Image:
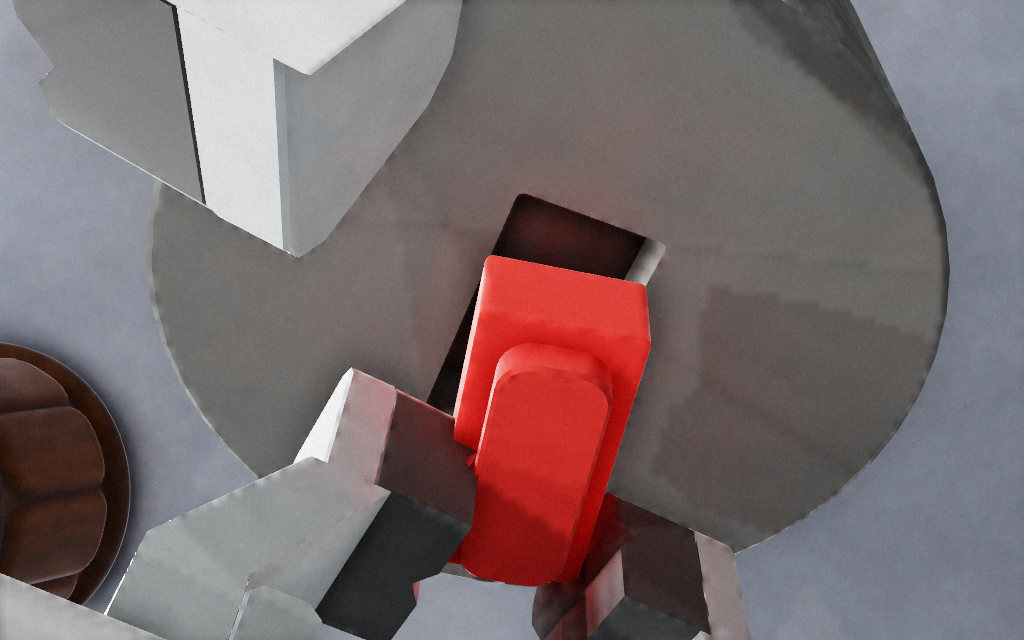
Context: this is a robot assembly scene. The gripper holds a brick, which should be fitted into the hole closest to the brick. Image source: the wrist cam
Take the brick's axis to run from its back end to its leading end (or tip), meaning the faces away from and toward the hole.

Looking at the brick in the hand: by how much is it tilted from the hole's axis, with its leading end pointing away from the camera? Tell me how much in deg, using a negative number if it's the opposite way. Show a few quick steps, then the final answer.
If it were straight, the brick would be seen about 41° from end-on
It's seen about 36° from end-on
Its back end leans 41 - 36 = 5° towards the camera, so its leading end points away from the camera
So: 5
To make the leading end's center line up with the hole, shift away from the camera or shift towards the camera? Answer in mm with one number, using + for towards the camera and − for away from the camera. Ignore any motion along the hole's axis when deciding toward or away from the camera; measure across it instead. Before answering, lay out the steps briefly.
Leading end at [535, 397], hole at [537, 332]
Gap along the axis ≈ 10.4 mm
Pushed straight in, it lands at [540, 336]
Its miss has a component of 4.1 px away from the camera
Scale that way ≈ 7.07 px/mm
Offset = 4.1 / 7.07 = 0.6 mm
So: 0.6
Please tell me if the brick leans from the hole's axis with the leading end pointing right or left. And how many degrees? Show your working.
Leading end at [535, 397]
10 mm back along its center line: [532, 458]
If it were straight, that would be at [529, 464]
The difference has a component of 1.9 px right
At about 10.29 px/mm, that's 1.9 / 10.29 = 0.2 mm
Its back end leans asin(0.2 / 10) = 1° that way, so its leading end points left
So: left, 1°
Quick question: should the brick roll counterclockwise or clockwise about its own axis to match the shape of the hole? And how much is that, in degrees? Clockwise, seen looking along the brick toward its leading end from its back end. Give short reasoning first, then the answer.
Across its leading end, its midline runs from [459, 383] to [610, 411]
Matched to the hole, that would run from [463, 372] to [605, 420]
So it's rolled about 10° counterclockwise
So: clockwise, 10°
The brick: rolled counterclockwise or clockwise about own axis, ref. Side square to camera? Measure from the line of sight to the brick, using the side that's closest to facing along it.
clockwise
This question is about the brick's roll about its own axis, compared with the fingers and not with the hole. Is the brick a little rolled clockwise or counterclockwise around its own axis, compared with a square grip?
counterclockwise
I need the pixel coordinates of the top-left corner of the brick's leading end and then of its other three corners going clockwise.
[486, 253], [648, 284], [576, 520], [436, 495]
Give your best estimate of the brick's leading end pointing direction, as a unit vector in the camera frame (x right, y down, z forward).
[0.05, -0.53, 0.84]
